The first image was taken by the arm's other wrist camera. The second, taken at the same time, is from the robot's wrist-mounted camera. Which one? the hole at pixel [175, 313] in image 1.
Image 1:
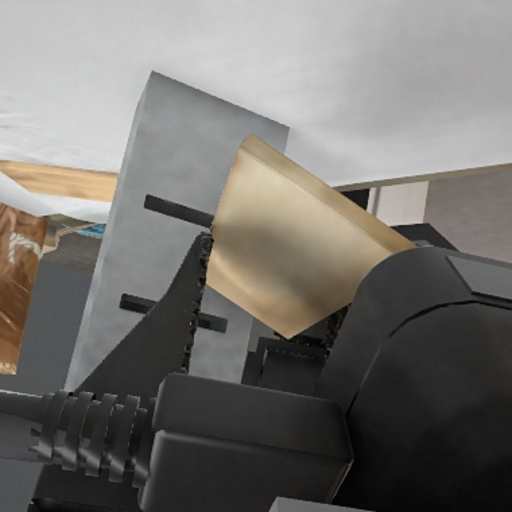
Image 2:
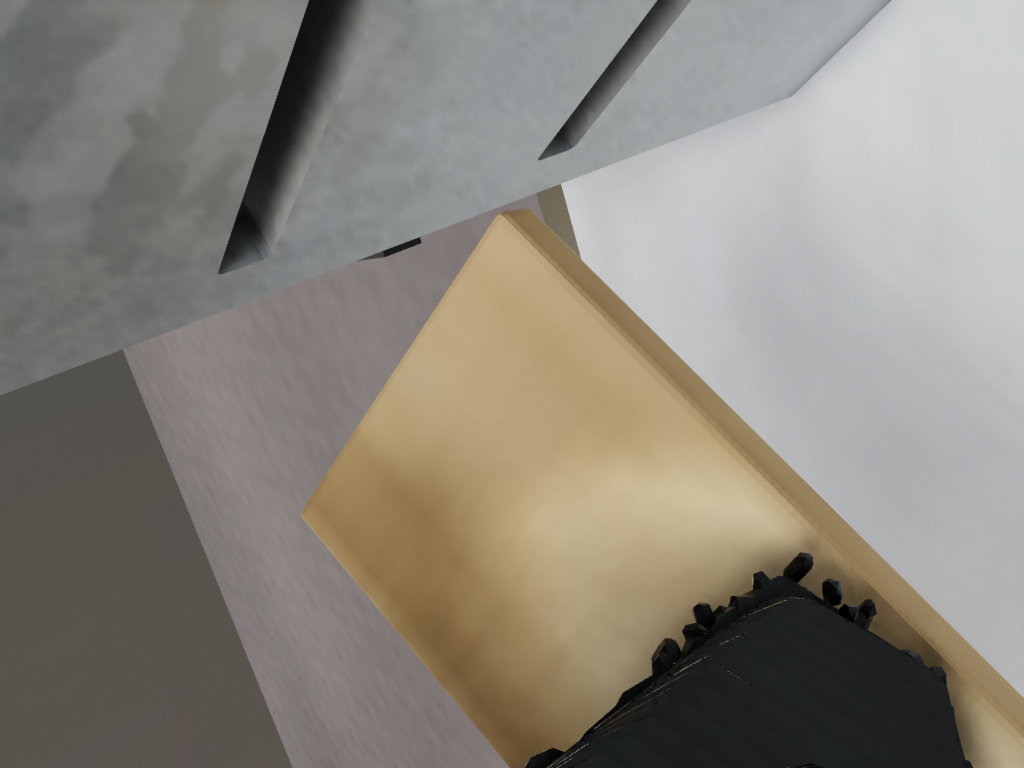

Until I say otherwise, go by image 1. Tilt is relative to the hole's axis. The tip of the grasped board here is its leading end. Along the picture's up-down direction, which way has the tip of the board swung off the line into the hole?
Downward
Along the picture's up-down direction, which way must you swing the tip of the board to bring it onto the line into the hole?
Upward
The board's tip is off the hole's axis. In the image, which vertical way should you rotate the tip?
Up
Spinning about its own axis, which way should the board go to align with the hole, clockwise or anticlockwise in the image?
It should go anticlockwise.
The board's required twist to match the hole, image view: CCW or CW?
CCW
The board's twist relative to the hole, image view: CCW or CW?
CW
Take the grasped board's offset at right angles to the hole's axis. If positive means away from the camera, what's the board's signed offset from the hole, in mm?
+24.6 mm
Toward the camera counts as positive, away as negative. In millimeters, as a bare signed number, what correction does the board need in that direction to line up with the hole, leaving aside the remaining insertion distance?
24.6
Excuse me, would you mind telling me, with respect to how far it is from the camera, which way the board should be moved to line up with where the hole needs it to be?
Nearer the camera
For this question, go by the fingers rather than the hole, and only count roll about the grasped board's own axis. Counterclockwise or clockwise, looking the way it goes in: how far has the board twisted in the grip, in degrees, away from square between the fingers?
clockwise, 23.2 degrees
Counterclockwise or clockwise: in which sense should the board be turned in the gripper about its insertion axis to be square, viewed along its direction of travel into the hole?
Counterclockwise
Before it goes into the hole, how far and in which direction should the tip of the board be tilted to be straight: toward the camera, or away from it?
9.3° toward the camera
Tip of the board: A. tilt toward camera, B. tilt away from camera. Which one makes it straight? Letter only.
A
